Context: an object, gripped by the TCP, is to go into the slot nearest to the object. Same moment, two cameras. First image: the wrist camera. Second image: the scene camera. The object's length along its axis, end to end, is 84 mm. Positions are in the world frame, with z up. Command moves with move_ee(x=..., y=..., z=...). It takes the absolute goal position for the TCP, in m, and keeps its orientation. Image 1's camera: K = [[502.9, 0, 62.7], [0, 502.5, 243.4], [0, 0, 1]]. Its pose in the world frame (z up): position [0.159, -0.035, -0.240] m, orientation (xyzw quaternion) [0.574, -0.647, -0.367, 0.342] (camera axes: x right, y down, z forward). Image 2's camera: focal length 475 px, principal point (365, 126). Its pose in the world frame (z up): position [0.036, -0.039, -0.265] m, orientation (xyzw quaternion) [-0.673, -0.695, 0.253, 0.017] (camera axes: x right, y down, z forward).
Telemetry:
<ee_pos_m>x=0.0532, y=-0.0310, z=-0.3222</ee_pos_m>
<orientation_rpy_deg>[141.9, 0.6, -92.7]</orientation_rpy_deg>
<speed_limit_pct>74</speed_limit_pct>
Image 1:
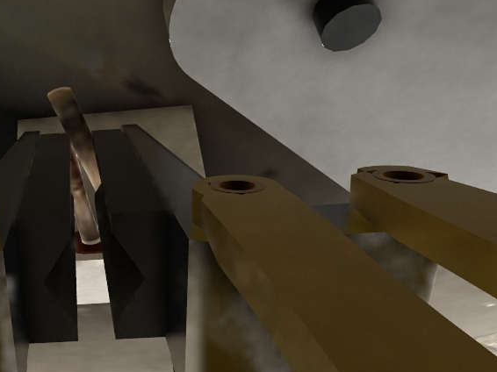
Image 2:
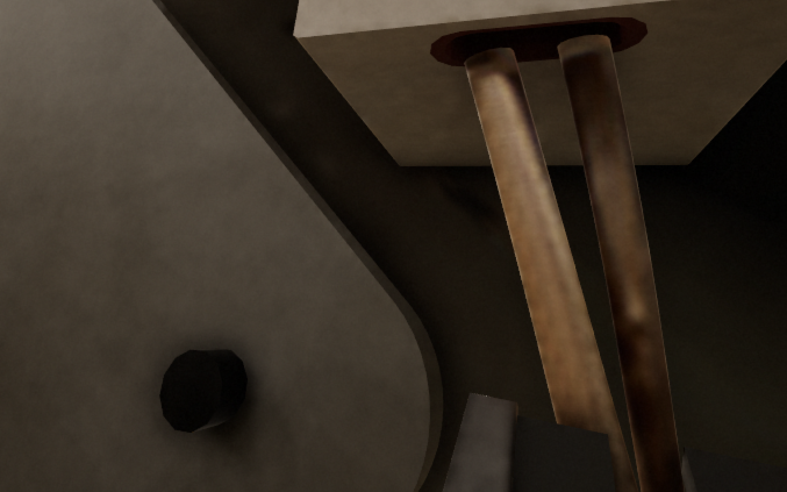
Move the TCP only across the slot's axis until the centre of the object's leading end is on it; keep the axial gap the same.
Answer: move_ee(x=0.0532, y=-0.0313, z=-0.3224)
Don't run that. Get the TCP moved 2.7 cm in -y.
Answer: move_ee(x=0.0532, y=-0.0580, z=-0.3222)
